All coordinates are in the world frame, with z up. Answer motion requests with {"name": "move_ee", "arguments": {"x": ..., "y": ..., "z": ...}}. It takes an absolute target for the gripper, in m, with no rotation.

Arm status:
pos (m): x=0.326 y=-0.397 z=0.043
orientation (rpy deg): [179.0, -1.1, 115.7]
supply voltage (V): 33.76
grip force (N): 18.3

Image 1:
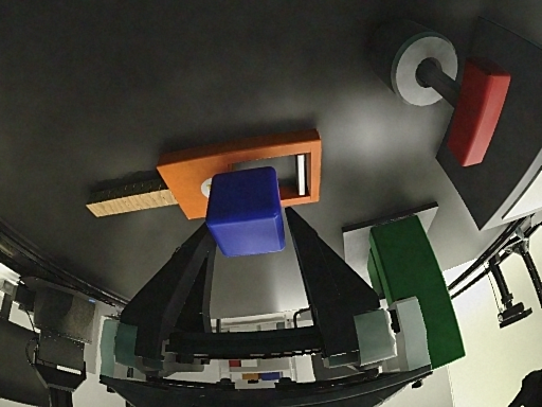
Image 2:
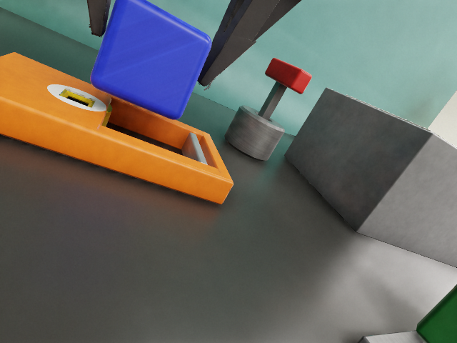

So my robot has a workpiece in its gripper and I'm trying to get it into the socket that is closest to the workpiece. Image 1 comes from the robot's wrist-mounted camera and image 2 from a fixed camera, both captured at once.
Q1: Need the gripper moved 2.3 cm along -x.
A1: {"name": "move_ee", "arguments": {"x": 0.303, "y": -0.397, "z": 0.043}}
